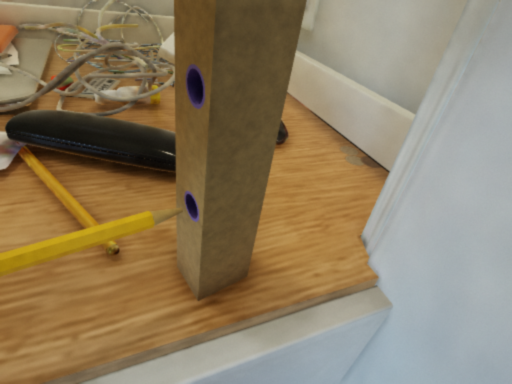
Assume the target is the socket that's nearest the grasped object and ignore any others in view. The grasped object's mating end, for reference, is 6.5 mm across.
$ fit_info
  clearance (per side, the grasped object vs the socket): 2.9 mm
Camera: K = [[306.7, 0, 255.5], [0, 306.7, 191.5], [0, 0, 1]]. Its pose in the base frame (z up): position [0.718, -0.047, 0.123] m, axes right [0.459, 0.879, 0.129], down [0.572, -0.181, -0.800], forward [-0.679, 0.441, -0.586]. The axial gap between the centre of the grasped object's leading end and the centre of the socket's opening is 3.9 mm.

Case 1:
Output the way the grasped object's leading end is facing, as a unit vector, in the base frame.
[-0.16, 0.99, -0.03]
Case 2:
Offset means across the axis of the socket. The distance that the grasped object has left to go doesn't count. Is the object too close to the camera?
No.
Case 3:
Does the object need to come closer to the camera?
Yes.
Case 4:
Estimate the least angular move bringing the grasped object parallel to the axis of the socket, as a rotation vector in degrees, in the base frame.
[1, 0, -1]
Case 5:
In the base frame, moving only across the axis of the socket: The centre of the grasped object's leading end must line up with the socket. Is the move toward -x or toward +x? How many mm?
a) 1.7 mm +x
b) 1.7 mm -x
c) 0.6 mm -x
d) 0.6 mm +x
a
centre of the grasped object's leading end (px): [182, 209]
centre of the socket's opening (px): [191, 206]
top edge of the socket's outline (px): [187, 193]
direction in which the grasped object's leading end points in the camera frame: [0.79, -0.25, 0.56]
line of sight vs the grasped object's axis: 70°
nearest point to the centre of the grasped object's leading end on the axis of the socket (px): [183, 208]
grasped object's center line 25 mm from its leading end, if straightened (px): [127, 227]
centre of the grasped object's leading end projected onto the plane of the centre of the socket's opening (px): [189, 207]
